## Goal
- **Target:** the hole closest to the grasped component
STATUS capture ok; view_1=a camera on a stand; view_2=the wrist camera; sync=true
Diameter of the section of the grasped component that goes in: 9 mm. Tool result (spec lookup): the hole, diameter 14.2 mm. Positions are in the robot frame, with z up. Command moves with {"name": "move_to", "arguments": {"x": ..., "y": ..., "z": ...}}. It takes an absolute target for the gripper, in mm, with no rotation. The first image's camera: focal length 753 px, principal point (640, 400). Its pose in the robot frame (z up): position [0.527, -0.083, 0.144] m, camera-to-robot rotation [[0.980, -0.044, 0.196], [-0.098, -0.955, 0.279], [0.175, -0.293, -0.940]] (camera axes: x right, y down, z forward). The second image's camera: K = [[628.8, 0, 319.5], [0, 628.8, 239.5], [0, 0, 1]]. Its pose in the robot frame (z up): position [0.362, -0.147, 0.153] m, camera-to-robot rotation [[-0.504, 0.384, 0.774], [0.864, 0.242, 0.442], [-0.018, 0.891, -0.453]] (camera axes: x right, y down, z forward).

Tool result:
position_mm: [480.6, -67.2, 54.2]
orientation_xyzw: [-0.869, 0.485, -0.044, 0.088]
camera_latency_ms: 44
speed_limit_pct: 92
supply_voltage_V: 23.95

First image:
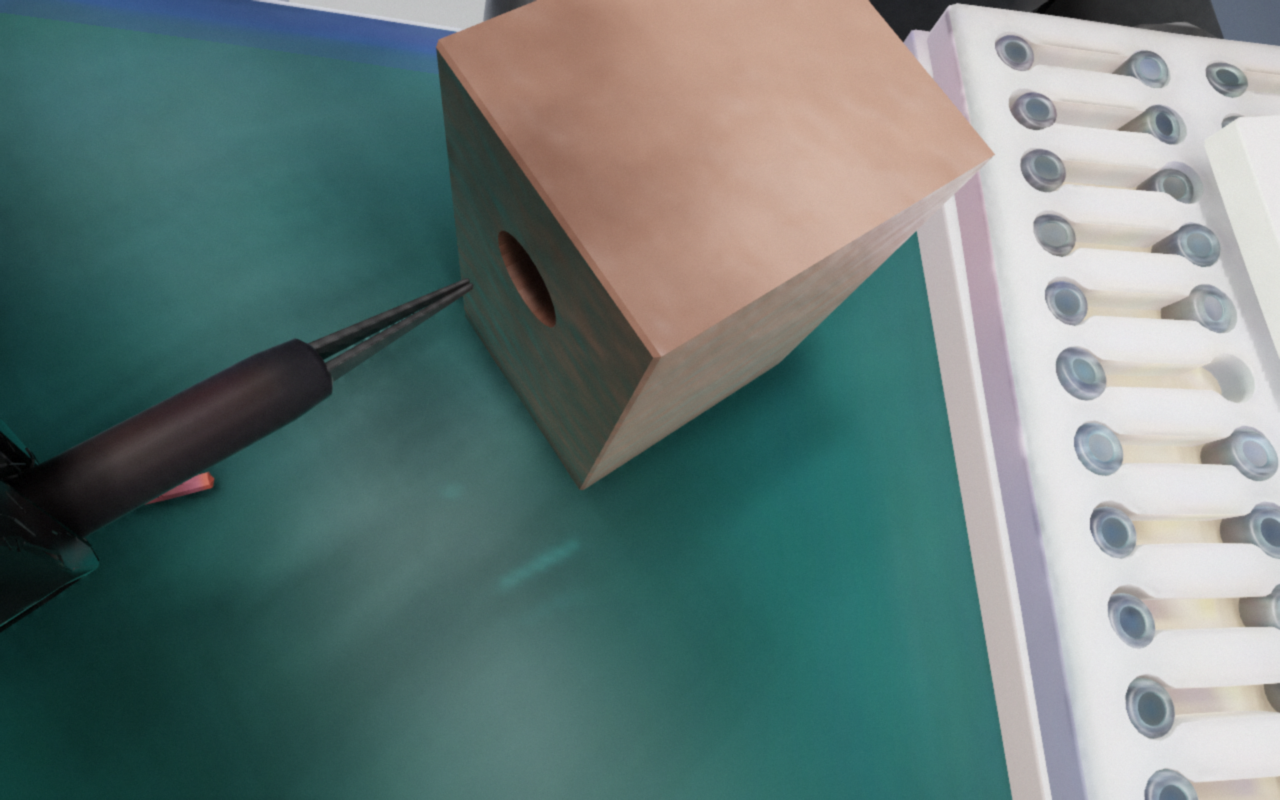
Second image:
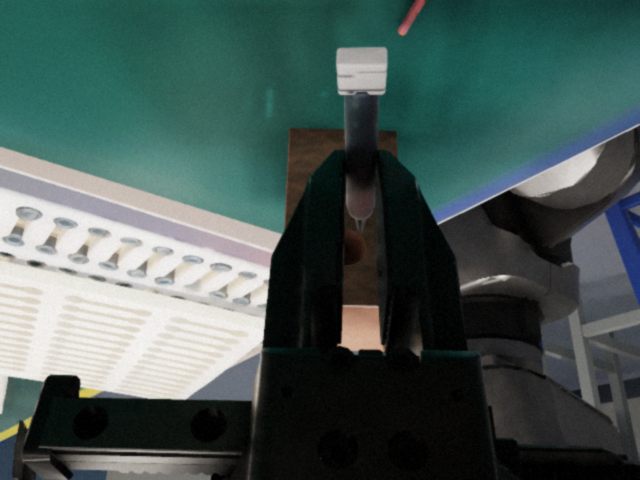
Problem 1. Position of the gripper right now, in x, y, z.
[480.6, -67.2, 54.2]
